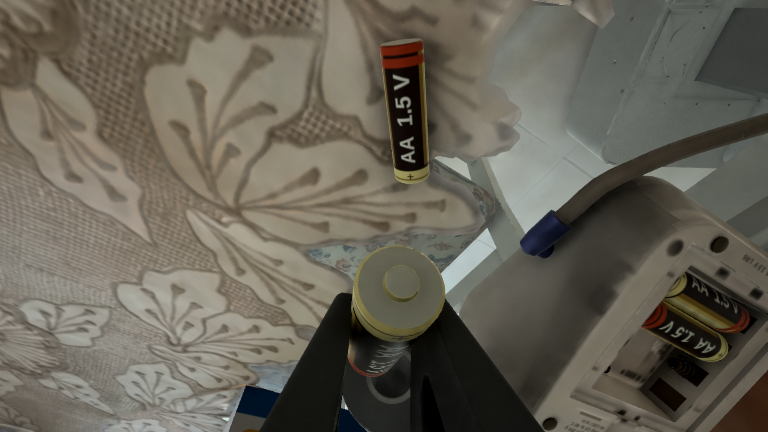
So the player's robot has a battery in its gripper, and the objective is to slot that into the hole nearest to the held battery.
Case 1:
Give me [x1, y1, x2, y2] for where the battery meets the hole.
[240, 202, 470, 432]
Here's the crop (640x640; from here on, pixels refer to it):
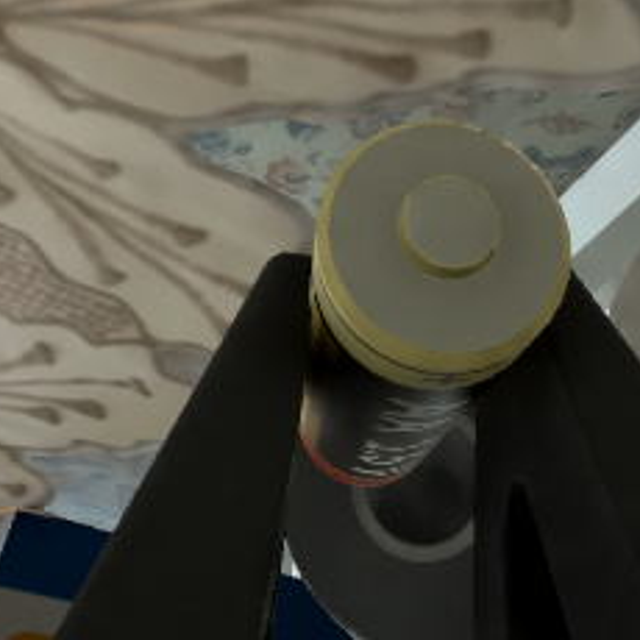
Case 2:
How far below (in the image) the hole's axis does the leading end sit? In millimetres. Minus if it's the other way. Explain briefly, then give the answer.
Leading end at [367, 409], hole at [423, 476]
Gap along the axis ≈ 29.1 mm
Pushed straight in, it lands at [380, 473]
Its miss has a component of 3.8 px up in the image
Scale that way ≈ 8.61 px/mm
Offset = 3.8 / 8.61 = 0.4 mm
=> -0.4
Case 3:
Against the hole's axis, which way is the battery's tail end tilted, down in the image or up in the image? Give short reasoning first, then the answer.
Leading end at [367, 409]
50 mm back along its center line: [452, 220]
If it were straight, that would be at [313, 157]
The difference has a component of 59.2 px down in the image
At about 16.42 px/mm, that's 59.2 / 16.42 = 3.6 mm
Its tail end leans asin(3.6 / 50) = 4° that way, so its leading end points up in the image
=> down
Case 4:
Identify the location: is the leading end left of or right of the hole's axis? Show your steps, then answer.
Leading end at [367, 409], hole at [423, 476]
Gap along the axis ≈ 29.1 mm
Pushed straight in, it lands at [380, 473]
Its miss has a component of 42.6 px left
Scale that way ≈ 7.81 px/mm
Offset = 42.6 / 7.81 = 5.5 mm
=> left
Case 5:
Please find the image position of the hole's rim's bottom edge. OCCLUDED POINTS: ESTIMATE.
[424, 546]
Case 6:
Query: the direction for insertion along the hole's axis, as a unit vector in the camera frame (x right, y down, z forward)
[0.03, 0.62, 0.78]
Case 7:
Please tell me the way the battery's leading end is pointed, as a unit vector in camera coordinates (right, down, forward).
[-0.12, 0.56, 0.82]
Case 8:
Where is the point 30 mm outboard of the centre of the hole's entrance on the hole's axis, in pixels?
[420, 411]
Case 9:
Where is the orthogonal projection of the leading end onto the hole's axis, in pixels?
[420, 413]
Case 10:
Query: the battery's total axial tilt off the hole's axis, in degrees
10
